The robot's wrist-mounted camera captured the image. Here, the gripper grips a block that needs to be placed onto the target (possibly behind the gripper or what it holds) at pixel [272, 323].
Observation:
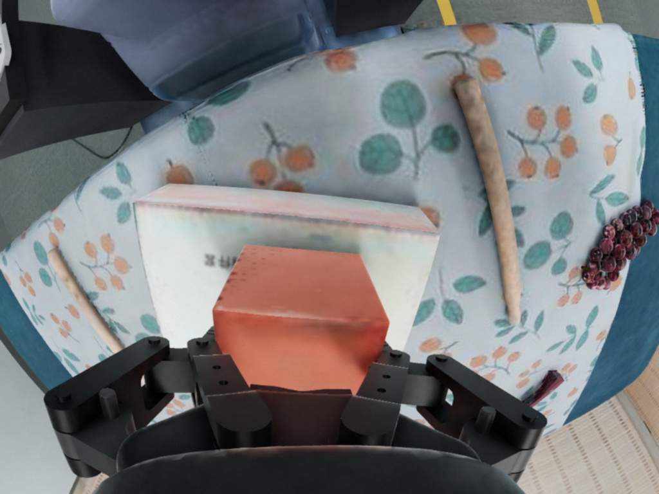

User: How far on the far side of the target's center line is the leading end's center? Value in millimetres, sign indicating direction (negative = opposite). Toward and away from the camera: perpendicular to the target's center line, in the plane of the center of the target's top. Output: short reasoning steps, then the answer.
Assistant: Leading end at (298, 299), target at (272, 323)
Gap along the axis ≈ 9.0 mm
Pushed straight on, it lands at (300, 291)
Its miss has a component of 38.1 px toward the camera
Scale that way ≈ 1.13 px/mm
Offset = 38.1 / 1.13 = 33.7 mm
So: -33.7
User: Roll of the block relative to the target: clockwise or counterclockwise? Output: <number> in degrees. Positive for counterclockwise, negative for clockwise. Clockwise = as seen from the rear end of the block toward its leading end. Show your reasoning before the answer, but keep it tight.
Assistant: Across its leading end, its midline runs from (244, 294) to (352, 303)
Matched to the target, that would run from (244, 295) to (352, 302)
So it's rolled about 1° clockwise
So: -1
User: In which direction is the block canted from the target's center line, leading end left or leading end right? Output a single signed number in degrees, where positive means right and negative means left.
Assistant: -4
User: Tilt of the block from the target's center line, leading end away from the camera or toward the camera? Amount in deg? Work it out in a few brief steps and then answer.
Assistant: If it were straight, the block would be seen about 37° from end-on
It's seen about 32° from end-on
Its rear end leans 37 - 32 = 5° toward the camera, so its leading end points away from the camera
So: Away, 5 deg
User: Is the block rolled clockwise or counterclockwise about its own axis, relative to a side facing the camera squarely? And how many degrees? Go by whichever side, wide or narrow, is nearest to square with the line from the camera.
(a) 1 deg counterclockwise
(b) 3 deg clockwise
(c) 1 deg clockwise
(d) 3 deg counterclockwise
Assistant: b
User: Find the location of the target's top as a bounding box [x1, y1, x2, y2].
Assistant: [131, 201, 442, 399]
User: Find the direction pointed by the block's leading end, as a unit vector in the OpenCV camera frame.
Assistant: [-0.08, -0.37, 0.93]
